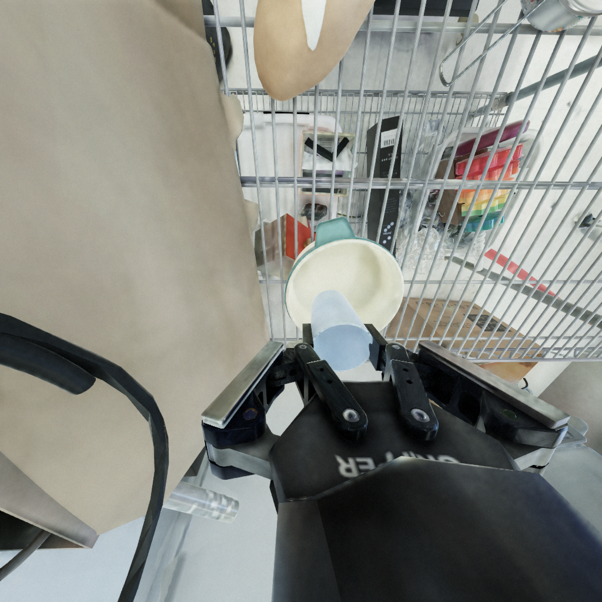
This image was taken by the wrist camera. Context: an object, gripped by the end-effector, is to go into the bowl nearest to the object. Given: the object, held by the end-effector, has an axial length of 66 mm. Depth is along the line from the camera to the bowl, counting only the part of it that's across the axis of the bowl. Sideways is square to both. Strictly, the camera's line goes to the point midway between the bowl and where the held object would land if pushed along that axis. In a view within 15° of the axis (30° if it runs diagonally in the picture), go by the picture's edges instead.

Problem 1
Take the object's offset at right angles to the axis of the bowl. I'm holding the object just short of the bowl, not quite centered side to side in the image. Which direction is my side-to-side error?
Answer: Leftward.
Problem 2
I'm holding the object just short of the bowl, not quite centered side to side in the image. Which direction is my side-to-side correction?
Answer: Rightward.
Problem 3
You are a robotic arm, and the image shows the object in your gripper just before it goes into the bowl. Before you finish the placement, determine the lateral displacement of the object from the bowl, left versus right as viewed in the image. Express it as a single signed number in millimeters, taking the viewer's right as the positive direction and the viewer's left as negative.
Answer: -17 mm
